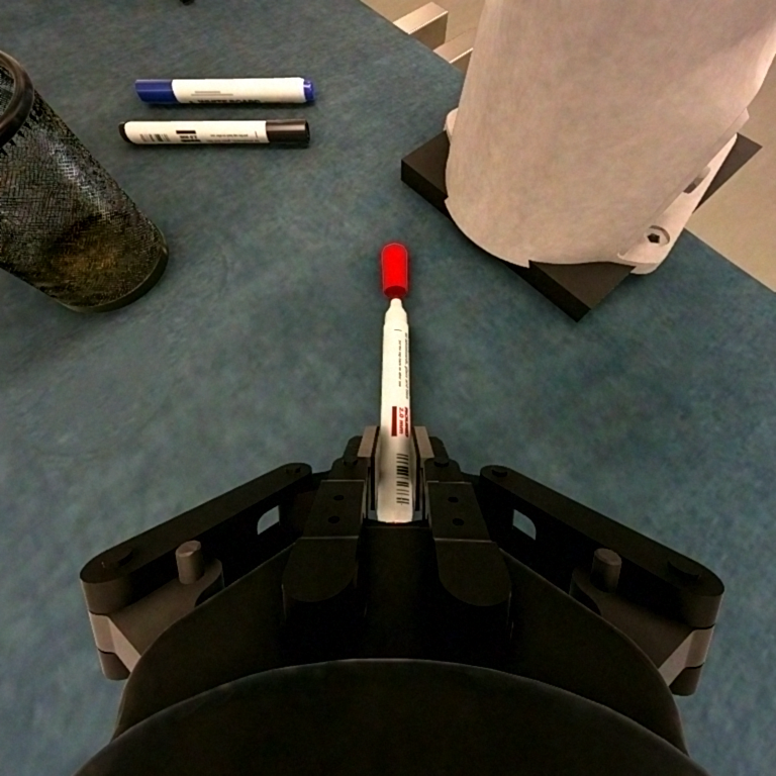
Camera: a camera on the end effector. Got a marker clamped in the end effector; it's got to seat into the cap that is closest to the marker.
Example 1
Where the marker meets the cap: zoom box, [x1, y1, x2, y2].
[350, 230, 460, 340]
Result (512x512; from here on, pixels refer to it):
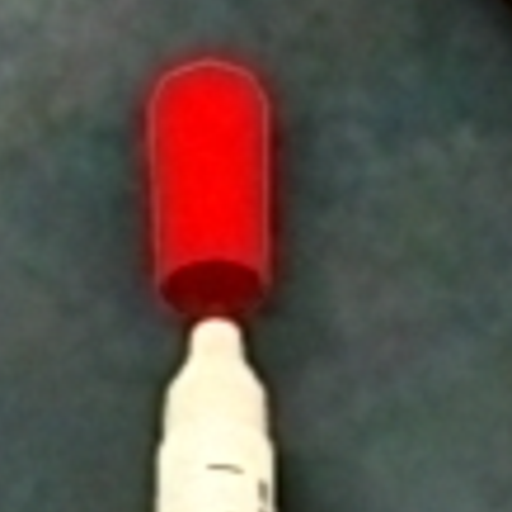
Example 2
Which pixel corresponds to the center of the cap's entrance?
[213, 288]
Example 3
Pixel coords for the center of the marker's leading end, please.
[216, 306]
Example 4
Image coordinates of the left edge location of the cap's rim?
[165, 290]
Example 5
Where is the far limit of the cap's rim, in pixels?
[214, 316]
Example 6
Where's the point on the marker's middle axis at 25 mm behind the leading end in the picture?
[215, 448]
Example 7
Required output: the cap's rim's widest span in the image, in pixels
94 px
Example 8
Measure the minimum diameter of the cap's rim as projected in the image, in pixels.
56 px
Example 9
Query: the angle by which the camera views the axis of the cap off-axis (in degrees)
55°
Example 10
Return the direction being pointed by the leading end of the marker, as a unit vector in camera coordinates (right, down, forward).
[0.02, -0.87, 0.50]
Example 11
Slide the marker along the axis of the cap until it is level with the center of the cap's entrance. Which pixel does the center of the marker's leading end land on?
[215, 265]
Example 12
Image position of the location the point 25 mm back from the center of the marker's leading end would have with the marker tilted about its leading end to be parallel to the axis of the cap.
[221, 470]
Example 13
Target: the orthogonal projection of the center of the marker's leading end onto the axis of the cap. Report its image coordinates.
[214, 328]
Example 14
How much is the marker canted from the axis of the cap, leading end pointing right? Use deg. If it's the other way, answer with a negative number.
1
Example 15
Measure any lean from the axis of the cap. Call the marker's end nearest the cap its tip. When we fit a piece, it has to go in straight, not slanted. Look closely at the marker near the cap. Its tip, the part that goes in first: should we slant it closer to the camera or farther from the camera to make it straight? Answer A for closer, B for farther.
A
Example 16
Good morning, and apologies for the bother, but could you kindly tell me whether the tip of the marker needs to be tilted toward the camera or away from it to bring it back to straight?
Toward
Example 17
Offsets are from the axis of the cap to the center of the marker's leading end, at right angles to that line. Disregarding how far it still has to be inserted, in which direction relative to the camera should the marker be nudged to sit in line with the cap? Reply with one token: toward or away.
away
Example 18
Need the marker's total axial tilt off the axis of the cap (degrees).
11°
